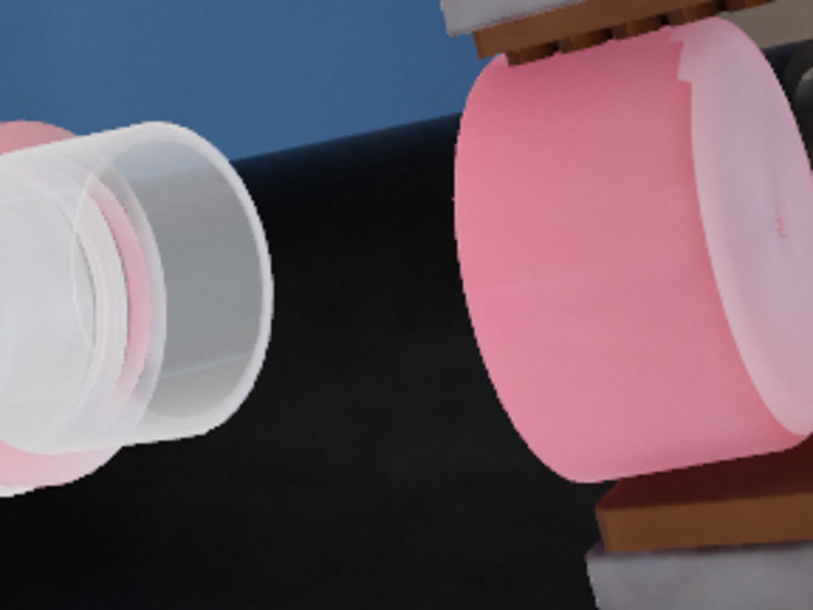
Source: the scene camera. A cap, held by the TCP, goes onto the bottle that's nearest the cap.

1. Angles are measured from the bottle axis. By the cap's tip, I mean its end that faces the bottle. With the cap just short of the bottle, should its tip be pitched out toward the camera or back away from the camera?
Back away from the camera

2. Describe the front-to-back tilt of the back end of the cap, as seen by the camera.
Leaning away from the camera

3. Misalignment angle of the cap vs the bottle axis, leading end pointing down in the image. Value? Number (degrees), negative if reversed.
1

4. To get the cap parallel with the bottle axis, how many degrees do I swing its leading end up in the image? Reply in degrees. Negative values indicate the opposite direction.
1

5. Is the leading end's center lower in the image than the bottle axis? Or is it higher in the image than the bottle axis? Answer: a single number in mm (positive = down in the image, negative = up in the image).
3.5

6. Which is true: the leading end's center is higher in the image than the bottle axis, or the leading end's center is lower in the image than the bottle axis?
Lower

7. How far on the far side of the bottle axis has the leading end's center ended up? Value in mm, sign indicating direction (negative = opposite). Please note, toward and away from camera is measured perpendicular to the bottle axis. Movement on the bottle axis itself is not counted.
2.7

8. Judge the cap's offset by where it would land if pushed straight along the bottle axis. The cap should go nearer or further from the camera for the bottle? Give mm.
Nearer, 2.7 mm.
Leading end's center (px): [555, 261]
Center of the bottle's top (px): [176, 276]
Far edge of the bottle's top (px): [270, 263]
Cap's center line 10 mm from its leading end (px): [682, 238]
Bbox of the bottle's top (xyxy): [62, 120, 272, 437]
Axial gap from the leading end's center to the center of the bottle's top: 33.2 mm
